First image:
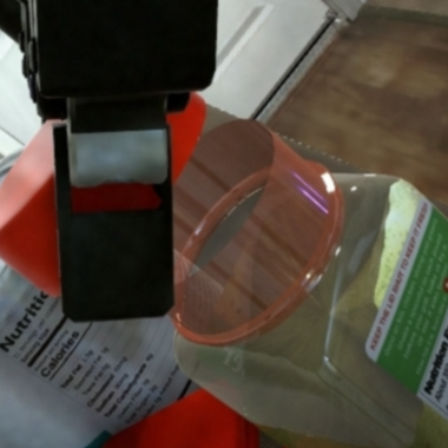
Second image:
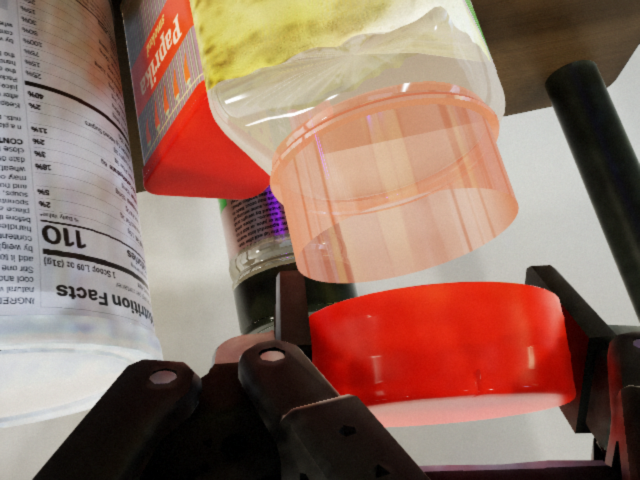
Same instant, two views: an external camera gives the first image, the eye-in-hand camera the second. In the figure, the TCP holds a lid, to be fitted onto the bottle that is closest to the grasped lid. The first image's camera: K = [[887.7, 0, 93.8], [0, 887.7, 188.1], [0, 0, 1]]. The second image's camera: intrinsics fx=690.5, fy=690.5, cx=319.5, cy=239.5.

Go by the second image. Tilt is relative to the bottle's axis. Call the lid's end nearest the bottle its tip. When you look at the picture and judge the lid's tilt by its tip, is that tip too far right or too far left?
The tip is too far right.
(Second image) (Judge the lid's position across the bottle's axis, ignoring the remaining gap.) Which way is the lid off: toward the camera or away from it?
Away from the camera, 8.6 mm.
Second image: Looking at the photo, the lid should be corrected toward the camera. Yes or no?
Yes
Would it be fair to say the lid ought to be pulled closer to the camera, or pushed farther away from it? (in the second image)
pulled
